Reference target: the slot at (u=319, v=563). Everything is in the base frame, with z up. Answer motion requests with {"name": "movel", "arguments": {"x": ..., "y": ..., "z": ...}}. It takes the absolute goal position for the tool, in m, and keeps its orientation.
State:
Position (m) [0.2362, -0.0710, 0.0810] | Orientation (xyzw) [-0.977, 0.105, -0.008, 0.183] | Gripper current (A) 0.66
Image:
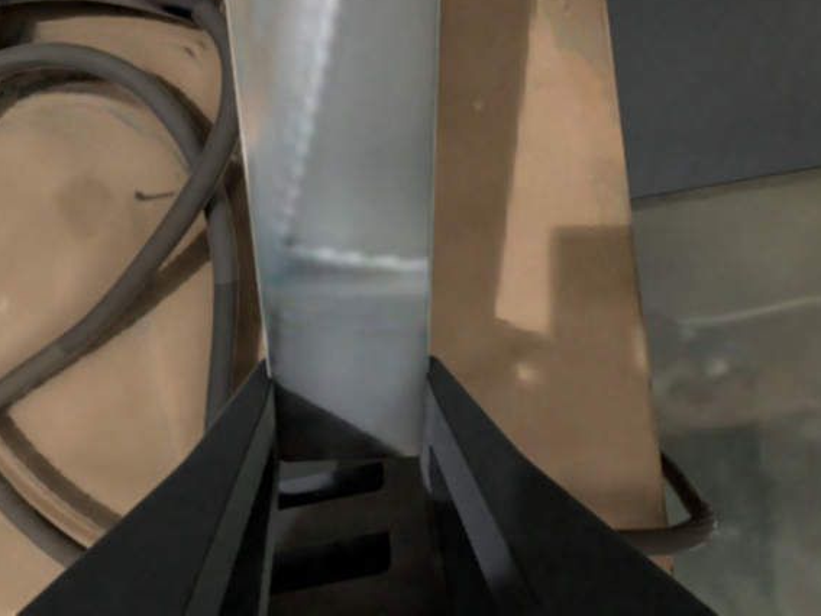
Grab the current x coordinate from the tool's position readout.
0.2362 m
